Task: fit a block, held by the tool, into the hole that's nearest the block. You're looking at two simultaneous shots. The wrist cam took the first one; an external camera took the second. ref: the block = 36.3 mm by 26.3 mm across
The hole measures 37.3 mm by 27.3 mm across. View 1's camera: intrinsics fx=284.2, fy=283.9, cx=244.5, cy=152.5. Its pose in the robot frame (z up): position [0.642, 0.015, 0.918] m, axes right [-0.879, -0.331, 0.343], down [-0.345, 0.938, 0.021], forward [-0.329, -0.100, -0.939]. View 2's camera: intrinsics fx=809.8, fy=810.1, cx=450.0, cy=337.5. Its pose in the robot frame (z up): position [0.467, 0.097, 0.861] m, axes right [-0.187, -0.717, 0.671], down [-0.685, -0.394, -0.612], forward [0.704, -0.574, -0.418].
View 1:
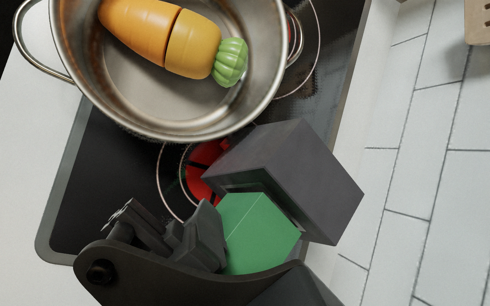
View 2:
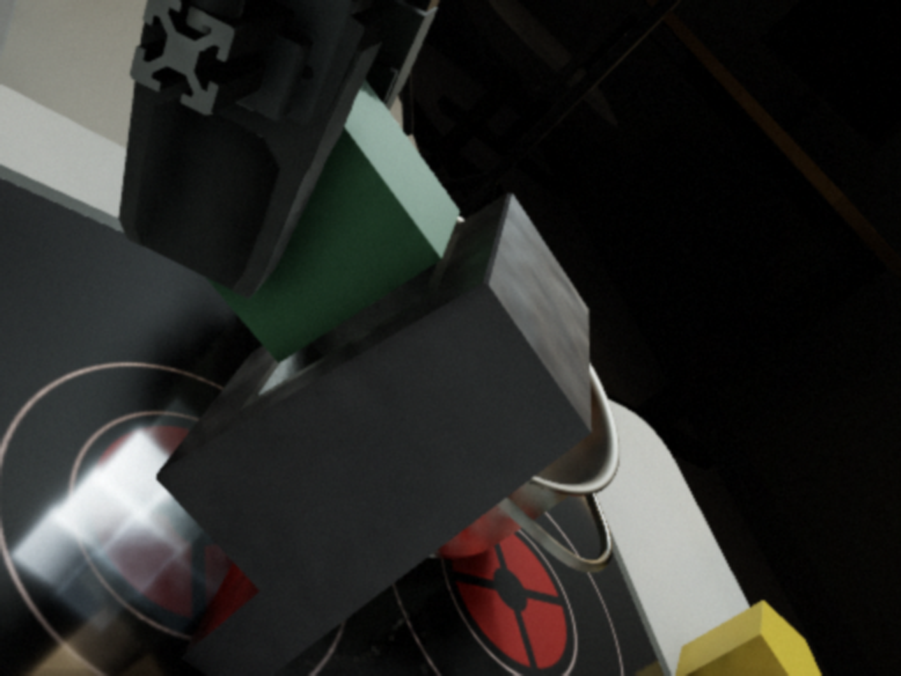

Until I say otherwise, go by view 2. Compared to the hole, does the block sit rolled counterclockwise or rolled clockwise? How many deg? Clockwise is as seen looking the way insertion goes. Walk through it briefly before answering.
Across its leading end, its midline runs from [299, 332] to [452, 233]
Matched to the hole, that would run from [300, 332] to [452, 234]
So it's rolled about 1° counterclockwise
Final answer: 1° counterclockwise

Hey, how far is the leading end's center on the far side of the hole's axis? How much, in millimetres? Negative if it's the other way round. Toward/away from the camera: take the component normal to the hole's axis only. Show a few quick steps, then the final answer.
View 2: leading end at [372, 285], hole at [354, 317]
View 1: leading end at [261, 211], hole at [258, 206]
Let g be the gap along the axis, d the offset away from view 2's camera, and s the offset to the right in view 2
s ≈ 6.3 mm
In view 2 it looks 2.6 mm out along the axis: 0.98 g + 0.21 d = 2.6
In view 1 it looks 2.4 mm across the axis (right is positive): -1.0 d = 2.4
Solving: g = 3.2 mm, d = -2.4 mm
Final answer: -2.4

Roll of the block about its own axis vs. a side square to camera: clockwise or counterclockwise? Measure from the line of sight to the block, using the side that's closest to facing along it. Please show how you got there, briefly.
Across its leading end, its midline runs from [299, 332] to [452, 233]
Square to the camera, that would run from [294, 345] to [450, 225]
So it's rolled about 23° clockwise
Final answer: Clockwise

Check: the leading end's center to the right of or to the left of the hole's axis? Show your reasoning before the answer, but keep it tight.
Leading end at [372, 285], hole at [354, 317]
Gap along the axis ≈ 3.2 mm
Pushed straight in, it lands at [383, 299]
Its miss has a component of 33.6 px right
Scale that way ≈ 5.37 px/mm
Offset = 33.6 / 5.37 = 6.3 mm
Final answer: Right
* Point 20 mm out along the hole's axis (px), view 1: [234, 238]
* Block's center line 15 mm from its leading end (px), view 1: [242, 236]
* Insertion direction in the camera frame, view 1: [0.59, -0.68, 0.43]
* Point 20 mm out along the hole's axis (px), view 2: [288, 230]
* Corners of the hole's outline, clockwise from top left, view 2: [302, 331], [445, 242], [421, 298], [256, 396]
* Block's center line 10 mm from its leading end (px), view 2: [339, 242]
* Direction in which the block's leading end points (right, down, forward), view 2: [0.58, 0.76, 0.29]
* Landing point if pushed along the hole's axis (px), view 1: [265, 206]

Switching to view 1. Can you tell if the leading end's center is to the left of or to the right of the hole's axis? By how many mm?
2.5 mm right

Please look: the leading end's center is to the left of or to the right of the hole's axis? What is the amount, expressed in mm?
2.5 mm right
